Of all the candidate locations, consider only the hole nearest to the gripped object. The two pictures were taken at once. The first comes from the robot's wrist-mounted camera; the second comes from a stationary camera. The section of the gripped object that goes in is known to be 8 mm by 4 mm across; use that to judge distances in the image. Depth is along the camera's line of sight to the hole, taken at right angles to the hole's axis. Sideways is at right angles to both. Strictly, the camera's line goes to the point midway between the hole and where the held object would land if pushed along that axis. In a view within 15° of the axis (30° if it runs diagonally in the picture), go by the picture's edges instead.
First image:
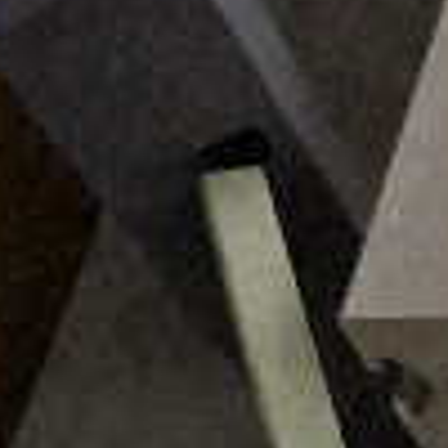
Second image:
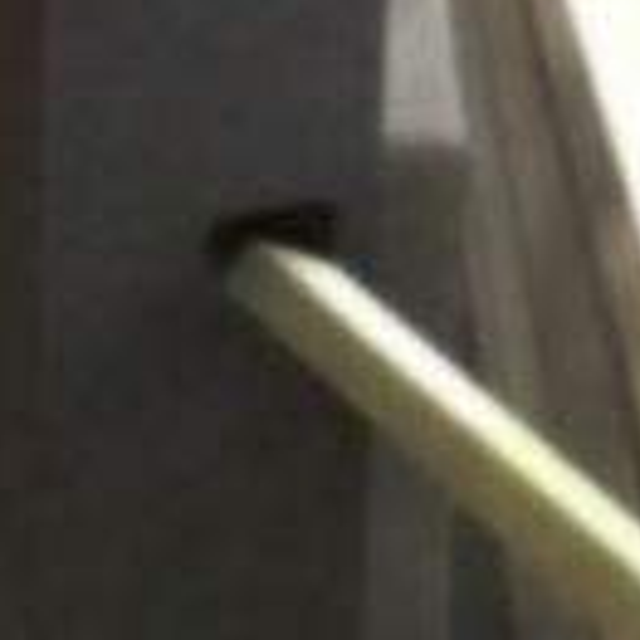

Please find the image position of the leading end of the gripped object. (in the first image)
(230, 178)

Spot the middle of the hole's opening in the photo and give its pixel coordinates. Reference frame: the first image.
(230, 159)

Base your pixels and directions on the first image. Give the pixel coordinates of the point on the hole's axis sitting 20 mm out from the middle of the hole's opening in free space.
(259, 272)

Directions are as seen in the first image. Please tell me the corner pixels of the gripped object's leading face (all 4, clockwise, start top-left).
(198, 170), (262, 162), (260, 185), (198, 193)

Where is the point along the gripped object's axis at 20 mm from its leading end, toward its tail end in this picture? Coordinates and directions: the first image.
(265, 303)

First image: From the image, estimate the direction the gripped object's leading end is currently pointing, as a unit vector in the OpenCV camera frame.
[-0.23, -0.87, 0.44]

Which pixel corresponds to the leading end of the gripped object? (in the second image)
(276, 273)

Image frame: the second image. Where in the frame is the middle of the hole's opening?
(271, 251)

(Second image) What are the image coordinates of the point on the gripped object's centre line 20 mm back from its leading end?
(431, 409)

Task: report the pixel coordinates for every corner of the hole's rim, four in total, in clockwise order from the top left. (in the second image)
(204, 222), (338, 194), (335, 278), (201, 309)

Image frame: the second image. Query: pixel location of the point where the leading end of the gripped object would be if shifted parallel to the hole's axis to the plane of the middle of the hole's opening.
(260, 263)

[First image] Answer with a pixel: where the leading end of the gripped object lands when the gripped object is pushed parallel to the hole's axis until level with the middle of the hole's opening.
(226, 165)

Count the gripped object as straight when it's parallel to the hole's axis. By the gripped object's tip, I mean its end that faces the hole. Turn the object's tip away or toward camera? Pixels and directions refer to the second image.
away

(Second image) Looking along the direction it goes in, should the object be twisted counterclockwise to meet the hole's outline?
Yes.

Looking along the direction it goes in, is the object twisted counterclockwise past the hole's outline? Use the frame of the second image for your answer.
No.

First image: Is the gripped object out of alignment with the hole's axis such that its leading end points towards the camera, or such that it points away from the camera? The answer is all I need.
towards

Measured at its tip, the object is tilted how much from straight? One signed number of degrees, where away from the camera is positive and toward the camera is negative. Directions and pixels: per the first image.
-6°
